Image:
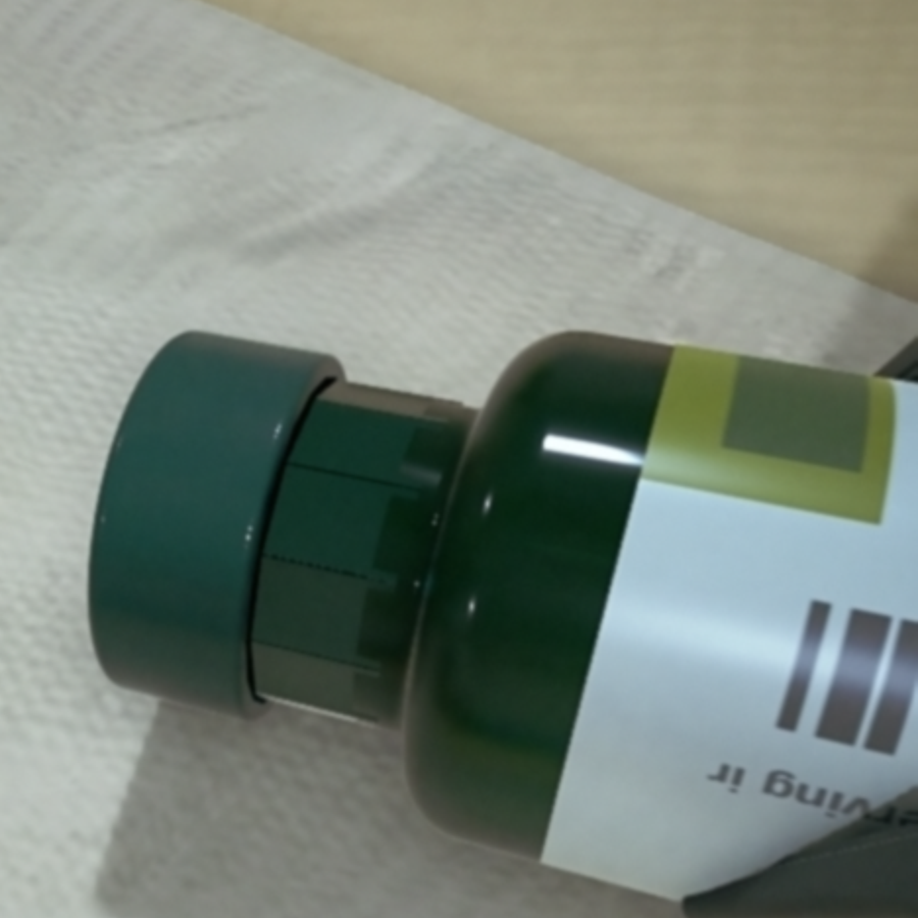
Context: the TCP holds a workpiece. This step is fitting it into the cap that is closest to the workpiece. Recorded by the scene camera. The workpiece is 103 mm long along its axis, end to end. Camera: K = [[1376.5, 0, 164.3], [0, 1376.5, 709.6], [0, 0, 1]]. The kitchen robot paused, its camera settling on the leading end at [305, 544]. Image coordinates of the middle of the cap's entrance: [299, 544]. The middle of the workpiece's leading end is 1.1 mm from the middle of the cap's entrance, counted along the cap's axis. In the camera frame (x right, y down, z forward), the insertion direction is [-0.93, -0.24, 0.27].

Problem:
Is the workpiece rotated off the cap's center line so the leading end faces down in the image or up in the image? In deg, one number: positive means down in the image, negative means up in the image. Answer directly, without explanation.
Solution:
0
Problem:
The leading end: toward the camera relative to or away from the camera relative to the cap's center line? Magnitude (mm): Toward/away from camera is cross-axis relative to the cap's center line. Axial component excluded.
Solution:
Toward, 2.3 mm
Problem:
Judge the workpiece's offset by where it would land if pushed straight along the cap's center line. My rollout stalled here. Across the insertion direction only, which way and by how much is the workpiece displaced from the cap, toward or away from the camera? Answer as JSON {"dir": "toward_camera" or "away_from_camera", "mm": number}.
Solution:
{"dir": "toward_camera", "mm": 2.3}
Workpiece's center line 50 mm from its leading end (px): [825, 658]
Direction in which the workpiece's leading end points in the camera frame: [-0.93, -0.24, 0.28]
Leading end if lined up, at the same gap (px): [309, 546]
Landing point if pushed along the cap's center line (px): [294, 542]
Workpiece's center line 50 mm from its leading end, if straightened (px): [824, 655]
